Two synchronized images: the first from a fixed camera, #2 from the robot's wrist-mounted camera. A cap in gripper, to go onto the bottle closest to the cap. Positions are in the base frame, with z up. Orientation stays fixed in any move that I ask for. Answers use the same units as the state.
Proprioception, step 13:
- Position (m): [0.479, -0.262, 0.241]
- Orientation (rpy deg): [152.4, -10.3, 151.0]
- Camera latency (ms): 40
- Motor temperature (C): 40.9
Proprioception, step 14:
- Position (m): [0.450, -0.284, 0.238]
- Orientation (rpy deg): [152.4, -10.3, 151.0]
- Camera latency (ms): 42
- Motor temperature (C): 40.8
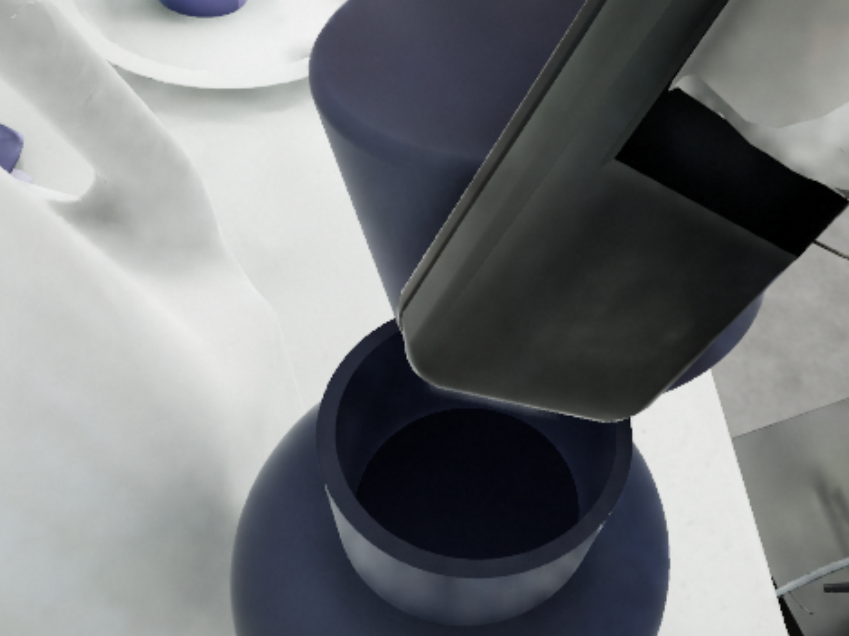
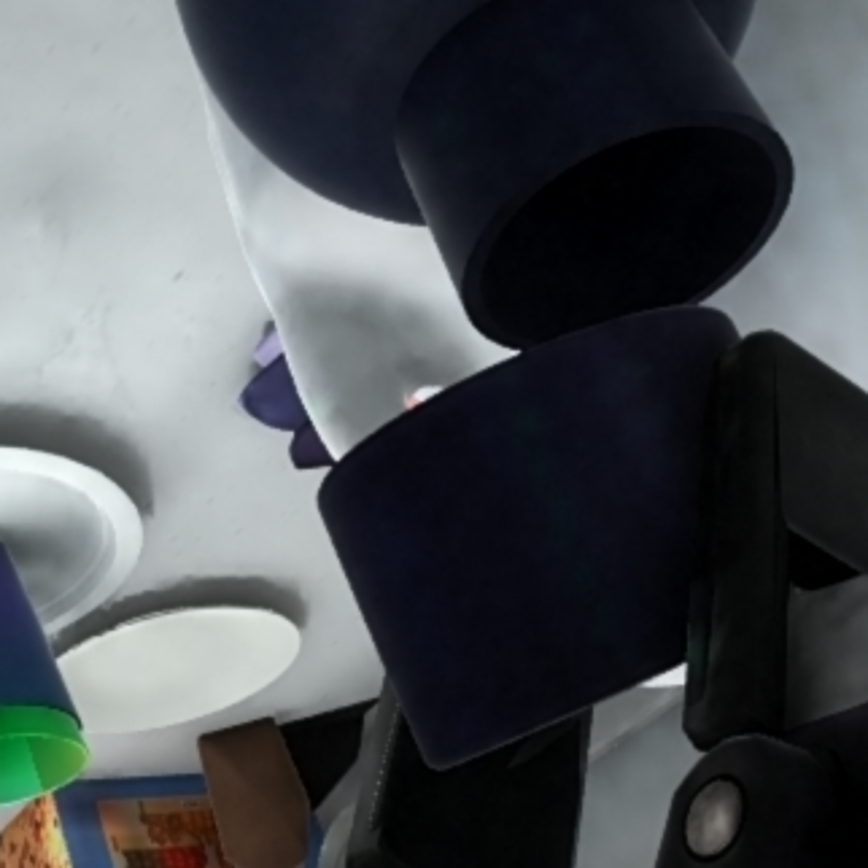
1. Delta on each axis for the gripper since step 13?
[-0.029, -0.022, -0.003]

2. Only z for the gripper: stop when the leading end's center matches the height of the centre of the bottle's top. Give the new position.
[0.450, -0.284, 0.225]

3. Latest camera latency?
42 ms
